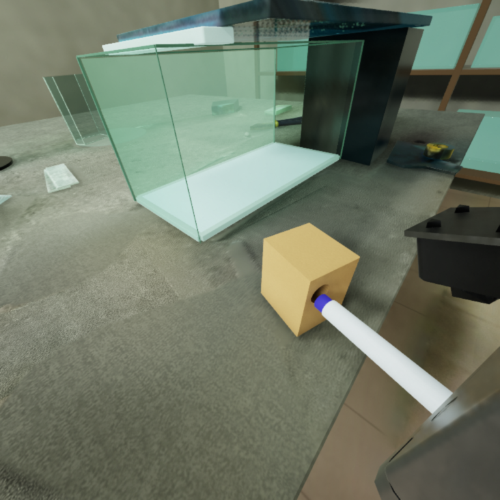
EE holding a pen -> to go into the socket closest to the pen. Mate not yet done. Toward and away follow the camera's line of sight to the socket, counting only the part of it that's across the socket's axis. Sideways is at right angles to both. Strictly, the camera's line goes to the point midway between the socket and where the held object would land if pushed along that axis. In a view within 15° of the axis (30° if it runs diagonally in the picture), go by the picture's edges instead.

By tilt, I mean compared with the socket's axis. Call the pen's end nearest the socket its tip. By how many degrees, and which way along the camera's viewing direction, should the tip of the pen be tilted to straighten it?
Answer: 5.8° toward the camera

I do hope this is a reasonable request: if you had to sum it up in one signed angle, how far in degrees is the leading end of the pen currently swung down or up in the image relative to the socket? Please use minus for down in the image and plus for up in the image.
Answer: -3.4°

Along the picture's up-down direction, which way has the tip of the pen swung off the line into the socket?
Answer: Downward

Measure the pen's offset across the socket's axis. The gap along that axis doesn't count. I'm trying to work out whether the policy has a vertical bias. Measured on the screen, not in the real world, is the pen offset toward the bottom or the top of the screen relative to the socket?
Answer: Bottom
